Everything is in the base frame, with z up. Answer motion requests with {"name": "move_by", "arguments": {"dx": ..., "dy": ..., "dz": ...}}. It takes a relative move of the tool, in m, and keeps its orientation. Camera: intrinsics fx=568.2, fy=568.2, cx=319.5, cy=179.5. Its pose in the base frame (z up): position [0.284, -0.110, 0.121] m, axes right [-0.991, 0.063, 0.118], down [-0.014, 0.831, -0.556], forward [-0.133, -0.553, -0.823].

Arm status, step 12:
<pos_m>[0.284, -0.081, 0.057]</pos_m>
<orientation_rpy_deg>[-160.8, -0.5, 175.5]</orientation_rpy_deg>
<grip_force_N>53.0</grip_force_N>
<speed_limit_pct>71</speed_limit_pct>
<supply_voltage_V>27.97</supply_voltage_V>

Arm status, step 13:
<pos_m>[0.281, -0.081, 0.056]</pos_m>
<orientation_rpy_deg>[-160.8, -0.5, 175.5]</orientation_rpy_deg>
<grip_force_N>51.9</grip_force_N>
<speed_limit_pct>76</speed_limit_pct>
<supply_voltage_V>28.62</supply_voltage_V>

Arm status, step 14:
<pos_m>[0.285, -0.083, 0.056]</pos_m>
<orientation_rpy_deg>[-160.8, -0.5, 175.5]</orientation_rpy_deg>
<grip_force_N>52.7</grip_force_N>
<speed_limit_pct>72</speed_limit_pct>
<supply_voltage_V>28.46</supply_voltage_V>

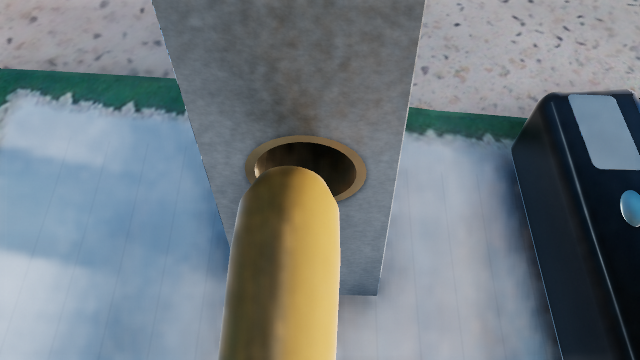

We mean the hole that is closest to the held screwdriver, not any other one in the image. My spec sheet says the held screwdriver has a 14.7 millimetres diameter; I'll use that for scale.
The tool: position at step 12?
[0.284, -0.081, 0.057]
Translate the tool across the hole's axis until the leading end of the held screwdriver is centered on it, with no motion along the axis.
{"name": "move_by", "arguments": {"dx": -0.002, "dy": 0.000, "dz": -0.001}}
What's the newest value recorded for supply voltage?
28.46 V
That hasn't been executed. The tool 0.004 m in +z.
{"name": "move_by", "arguments": {"dx": 0.000, "dy": 0.000, "dz": 0.004}}
